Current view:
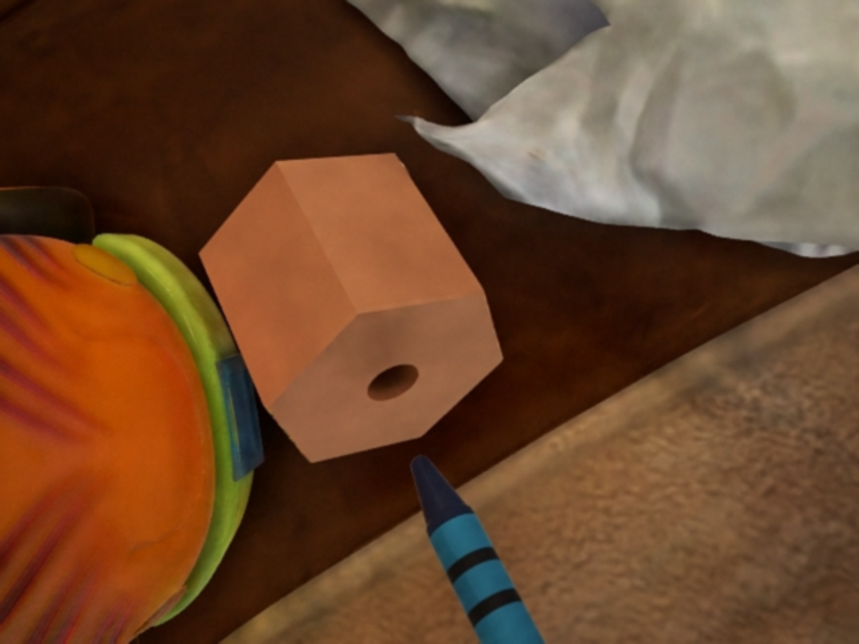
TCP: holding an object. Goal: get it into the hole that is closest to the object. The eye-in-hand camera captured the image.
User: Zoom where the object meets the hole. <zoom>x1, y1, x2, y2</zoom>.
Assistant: <zoom>250, 270, 580, 600</zoom>
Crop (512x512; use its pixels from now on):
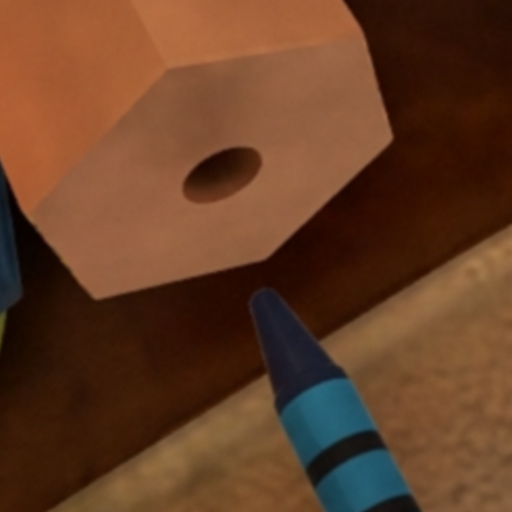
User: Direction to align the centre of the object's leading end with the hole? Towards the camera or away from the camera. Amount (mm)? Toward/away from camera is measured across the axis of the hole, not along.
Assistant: 0.2 mm towards
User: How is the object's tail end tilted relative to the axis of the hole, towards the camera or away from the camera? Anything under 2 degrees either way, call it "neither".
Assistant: neither
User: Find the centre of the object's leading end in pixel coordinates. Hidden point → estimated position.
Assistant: (259, 293)
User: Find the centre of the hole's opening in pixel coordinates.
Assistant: (222, 175)
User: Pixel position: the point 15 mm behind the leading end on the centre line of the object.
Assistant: (328, 425)
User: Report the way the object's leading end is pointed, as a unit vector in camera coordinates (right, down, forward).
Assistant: [-0.43, -0.73, 0.53]
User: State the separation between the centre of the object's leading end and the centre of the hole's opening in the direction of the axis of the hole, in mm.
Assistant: 13.6
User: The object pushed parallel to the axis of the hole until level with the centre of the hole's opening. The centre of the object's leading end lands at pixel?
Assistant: (204, 186)
